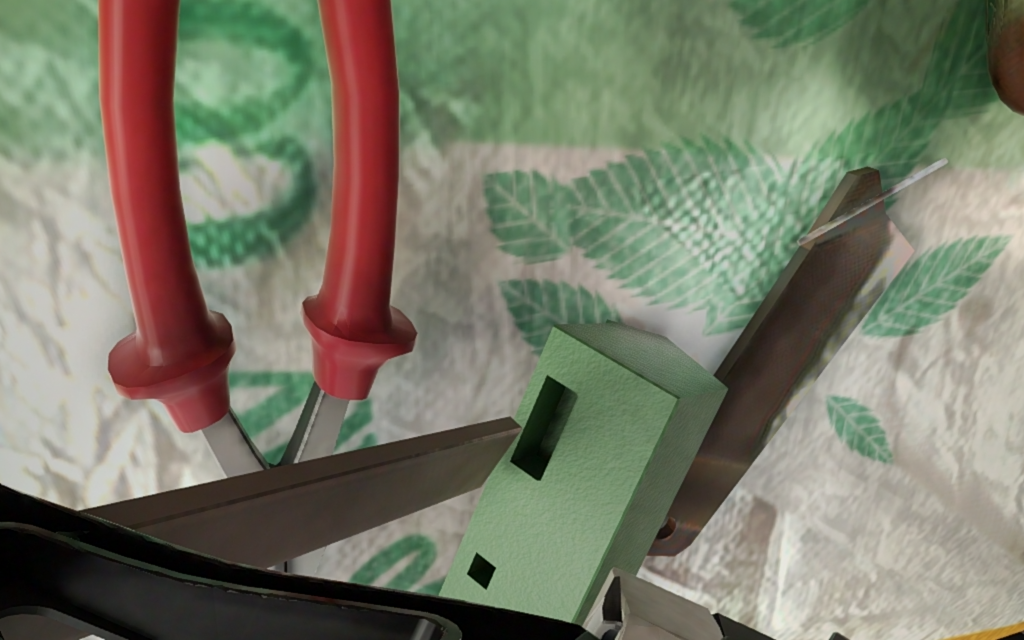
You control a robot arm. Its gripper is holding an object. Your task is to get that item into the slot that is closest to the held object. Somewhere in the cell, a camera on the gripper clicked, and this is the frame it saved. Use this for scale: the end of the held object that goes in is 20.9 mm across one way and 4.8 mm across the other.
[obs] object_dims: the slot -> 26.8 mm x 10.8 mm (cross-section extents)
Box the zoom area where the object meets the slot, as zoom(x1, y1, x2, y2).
zoom(190, 190, 640, 640)
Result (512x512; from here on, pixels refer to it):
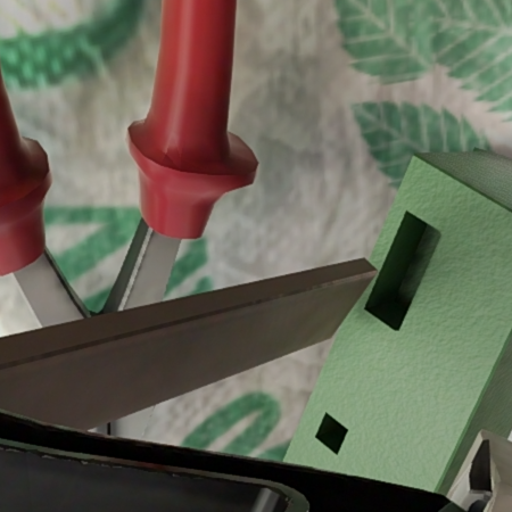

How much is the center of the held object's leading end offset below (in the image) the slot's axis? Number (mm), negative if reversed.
3.3

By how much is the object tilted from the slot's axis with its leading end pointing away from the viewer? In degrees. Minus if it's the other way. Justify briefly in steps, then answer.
If it were straight, the object would be seen about 36° from end-on
It's seen about 30° from end-on
Its tail end leans 36 - 30 = 6° toward the viewer, so its leading end points away from the viewer
Answer: 6

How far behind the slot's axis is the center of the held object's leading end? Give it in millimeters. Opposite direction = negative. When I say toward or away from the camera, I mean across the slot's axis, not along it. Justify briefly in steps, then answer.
Leading end at (348, 298), slot at (402, 271)
Gap along the axis ≈ 11.7 mm
Pushed straight in, it lands at (376, 292)
Its miss has a component of 29.7 px away from the viewer
Scale that way ≈ 3.57 px/mm
Offset = 29.7 / 3.57 = 8.3 mm
Answer: 8.3

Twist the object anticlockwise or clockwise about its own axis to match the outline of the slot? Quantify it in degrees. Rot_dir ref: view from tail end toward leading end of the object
11° anticlockwise

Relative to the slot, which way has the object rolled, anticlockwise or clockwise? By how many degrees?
11° clockwise

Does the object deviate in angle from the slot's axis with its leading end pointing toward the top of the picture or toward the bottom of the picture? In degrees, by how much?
2° up

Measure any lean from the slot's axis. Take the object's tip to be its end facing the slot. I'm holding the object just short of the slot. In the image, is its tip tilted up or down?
Up

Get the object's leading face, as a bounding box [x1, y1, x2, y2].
[316, 257, 380, 339]

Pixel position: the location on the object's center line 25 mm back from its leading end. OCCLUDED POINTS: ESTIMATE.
(290, 316)

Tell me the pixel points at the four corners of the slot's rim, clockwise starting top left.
(406, 210), (442, 232), (398, 333), (363, 308)

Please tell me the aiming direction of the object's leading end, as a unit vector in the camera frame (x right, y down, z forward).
[0.46, -0.01, 0.89]

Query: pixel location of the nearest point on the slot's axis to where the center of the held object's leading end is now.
(374, 277)

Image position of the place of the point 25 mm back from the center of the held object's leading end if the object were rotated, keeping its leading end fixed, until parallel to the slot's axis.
(279, 314)

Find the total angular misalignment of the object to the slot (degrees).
6
